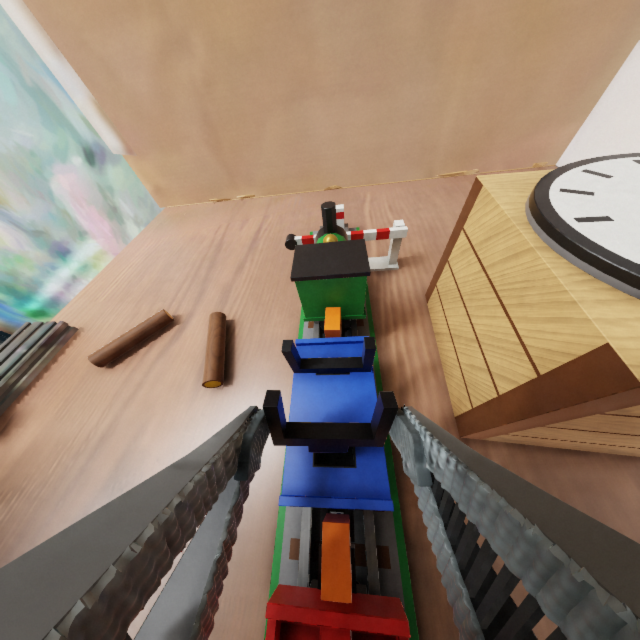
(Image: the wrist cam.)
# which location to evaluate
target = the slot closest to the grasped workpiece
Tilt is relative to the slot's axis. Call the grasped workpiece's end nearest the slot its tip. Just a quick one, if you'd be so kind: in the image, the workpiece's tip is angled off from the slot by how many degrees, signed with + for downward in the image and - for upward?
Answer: +18°
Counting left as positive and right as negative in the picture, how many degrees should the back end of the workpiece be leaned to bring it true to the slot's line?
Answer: 7°
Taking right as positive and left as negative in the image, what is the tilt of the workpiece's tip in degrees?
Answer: -7°
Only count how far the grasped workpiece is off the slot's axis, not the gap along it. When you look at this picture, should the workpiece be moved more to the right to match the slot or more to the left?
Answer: right
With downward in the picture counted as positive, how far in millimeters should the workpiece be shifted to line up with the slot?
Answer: +3.3 mm
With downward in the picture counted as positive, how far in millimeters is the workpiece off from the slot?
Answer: -3.3 mm
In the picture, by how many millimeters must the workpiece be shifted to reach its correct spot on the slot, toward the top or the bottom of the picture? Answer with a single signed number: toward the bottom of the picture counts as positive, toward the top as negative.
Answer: +3.3 mm
